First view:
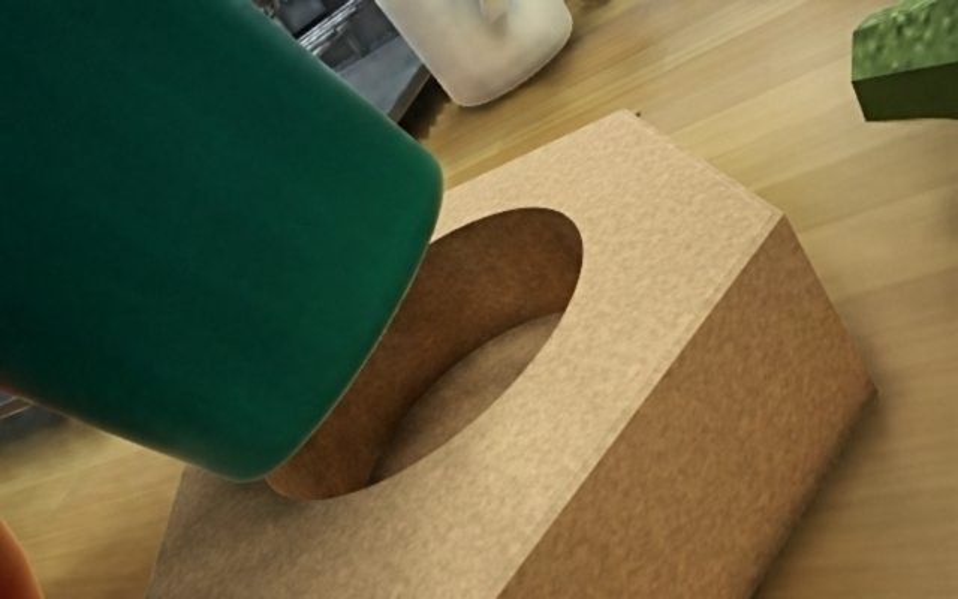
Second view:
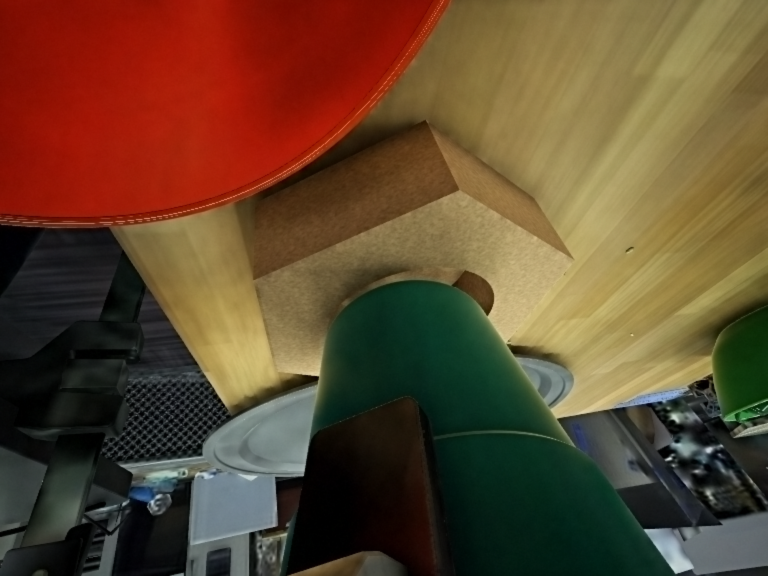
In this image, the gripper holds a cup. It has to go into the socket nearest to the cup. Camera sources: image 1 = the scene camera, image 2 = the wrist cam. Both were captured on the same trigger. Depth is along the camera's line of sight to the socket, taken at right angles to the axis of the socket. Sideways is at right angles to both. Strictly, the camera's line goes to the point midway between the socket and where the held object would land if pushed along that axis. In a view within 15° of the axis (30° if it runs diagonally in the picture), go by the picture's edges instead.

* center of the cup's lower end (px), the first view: (346, 320)
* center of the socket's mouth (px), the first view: (412, 336)
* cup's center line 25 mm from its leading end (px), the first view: (204, 236)
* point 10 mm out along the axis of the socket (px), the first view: (376, 294)
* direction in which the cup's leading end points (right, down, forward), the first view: [0.80, 0.52, 0.32]
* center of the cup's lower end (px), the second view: (406, 343)
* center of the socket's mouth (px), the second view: (412, 322)
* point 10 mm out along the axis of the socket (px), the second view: (418, 345)
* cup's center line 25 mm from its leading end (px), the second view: (419, 400)
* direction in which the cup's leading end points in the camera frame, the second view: [-0.11, -0.58, 0.81]
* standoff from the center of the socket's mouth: 10.5 mm
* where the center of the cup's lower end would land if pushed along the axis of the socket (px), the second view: (400, 318)
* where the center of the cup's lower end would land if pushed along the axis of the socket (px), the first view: (386, 364)

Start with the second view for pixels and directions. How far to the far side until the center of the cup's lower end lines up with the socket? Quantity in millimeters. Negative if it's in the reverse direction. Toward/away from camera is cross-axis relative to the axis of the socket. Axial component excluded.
+5.1

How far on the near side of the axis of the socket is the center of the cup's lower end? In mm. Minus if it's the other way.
+5.1

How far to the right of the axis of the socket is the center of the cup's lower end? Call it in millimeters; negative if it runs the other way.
-4.0

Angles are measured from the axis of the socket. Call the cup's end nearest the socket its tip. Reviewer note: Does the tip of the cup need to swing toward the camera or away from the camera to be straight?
The tip needs to swing 19° toward the camera.

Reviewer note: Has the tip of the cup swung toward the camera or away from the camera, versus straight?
The tip has swung 19° away from the camera.

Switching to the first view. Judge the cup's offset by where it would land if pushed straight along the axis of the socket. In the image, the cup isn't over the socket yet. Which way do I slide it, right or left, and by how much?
Right, 6.4 mm

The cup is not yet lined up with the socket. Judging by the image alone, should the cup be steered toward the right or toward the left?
Toward the right
